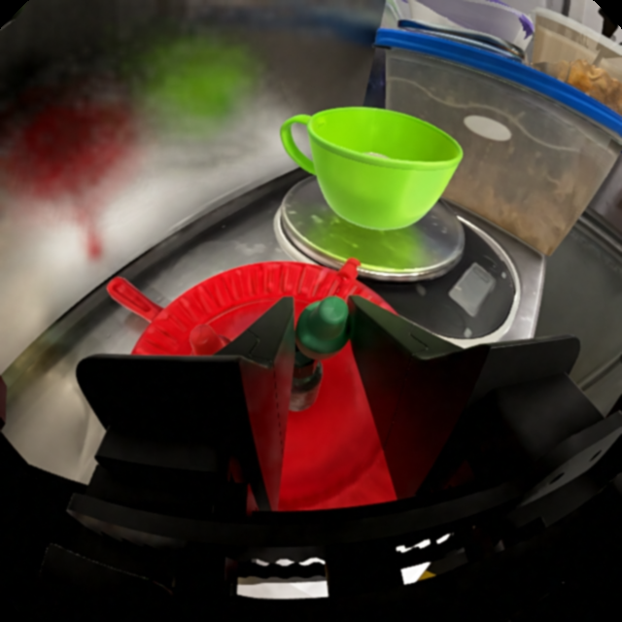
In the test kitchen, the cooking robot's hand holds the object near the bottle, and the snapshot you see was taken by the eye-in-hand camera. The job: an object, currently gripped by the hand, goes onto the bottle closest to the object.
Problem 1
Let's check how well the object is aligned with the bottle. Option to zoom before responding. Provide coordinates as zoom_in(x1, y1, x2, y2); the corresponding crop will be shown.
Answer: zoom_in(220, 230, 410, 420)
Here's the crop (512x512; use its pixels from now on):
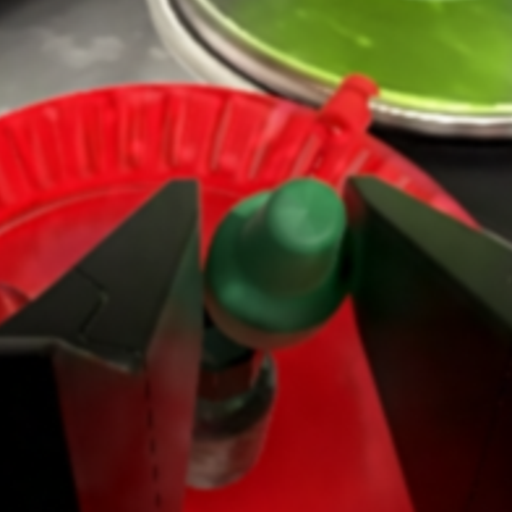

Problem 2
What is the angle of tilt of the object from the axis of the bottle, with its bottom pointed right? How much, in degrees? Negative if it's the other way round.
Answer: -2

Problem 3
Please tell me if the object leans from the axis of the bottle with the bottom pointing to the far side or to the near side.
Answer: Far side

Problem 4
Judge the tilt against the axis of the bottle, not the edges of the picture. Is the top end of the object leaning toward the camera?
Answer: Yes

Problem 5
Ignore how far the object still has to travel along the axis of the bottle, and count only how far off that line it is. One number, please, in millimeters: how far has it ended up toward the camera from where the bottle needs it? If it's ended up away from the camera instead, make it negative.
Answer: -1.3 mm
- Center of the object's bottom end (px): (271, 283)
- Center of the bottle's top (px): (214, 327)
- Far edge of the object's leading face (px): (273, 216)
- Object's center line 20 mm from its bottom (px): (284, 239)
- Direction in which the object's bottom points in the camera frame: [-0.05, 0.34, 0.94]
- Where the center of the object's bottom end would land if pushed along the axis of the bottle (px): (267, 321)
